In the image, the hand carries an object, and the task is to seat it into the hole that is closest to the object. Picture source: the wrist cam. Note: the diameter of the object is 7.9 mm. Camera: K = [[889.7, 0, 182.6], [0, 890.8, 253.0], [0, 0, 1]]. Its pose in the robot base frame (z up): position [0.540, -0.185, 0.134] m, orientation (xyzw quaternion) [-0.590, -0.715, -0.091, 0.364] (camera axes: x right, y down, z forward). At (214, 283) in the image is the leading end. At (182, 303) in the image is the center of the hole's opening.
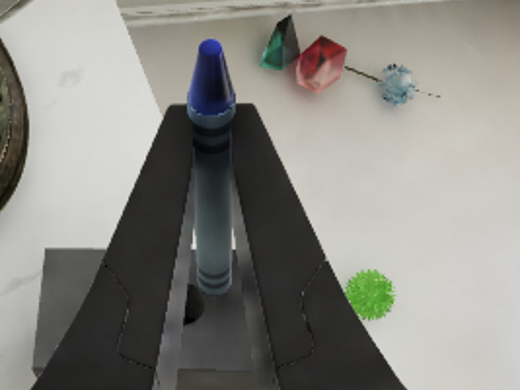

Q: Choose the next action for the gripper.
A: Shift the object 8.0 mm to the left and 2.2 mm nearer to the camera. Then slide it straight in.

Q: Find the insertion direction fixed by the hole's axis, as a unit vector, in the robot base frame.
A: [0.04, 0.66, -0.75]

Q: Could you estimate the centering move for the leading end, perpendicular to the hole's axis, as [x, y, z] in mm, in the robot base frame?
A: [2.9, -5.9, -5.0]

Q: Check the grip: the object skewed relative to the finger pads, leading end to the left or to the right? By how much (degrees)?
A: 0°

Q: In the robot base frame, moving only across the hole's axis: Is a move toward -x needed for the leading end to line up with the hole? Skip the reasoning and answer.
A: No
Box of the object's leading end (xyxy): [198, 269, 230, 298]
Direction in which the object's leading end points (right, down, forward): [0.04, 0.45, 0.89]
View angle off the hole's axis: 24°
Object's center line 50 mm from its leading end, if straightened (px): (211, 169)
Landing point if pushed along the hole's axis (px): (214, 293)
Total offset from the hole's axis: 8.3 mm
